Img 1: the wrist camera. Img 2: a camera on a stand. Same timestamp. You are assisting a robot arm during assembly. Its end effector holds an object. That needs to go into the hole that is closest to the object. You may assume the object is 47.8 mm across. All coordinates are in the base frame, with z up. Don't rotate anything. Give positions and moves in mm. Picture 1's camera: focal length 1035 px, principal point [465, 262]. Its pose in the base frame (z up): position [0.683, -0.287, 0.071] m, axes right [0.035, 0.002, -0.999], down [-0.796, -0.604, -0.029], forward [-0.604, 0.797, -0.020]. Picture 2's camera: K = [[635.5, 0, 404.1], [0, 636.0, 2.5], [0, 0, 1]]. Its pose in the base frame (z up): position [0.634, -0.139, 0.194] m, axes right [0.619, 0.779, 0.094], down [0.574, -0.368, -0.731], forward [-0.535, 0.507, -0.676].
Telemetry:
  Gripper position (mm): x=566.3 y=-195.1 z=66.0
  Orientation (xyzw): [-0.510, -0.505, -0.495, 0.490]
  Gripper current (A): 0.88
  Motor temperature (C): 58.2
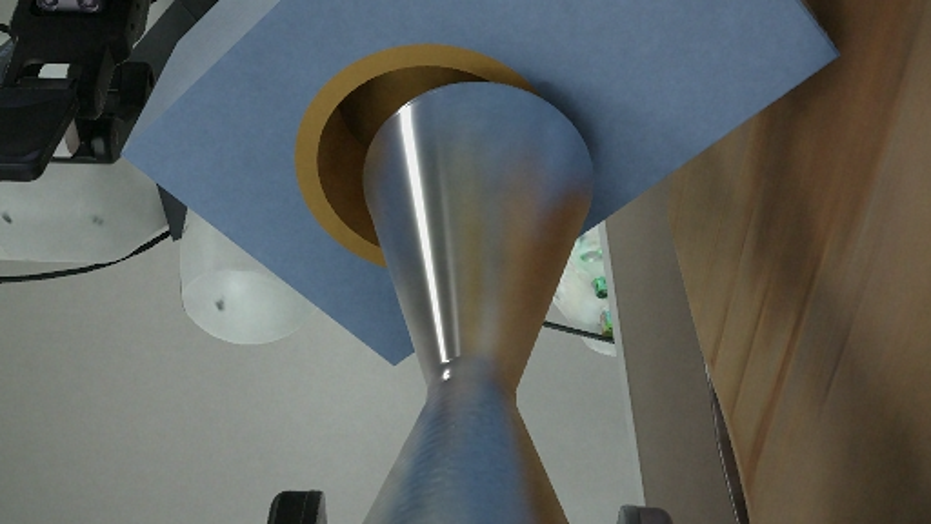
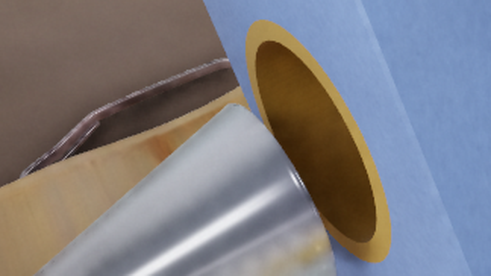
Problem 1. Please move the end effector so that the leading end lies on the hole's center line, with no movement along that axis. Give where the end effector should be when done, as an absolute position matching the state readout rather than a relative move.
x=563.5 y=-195.1 z=76.3
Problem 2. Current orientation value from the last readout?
[-0.510, -0.505, -0.495, 0.490]
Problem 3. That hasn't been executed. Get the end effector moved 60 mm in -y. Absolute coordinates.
x=566.3 y=-255.1 z=66.0
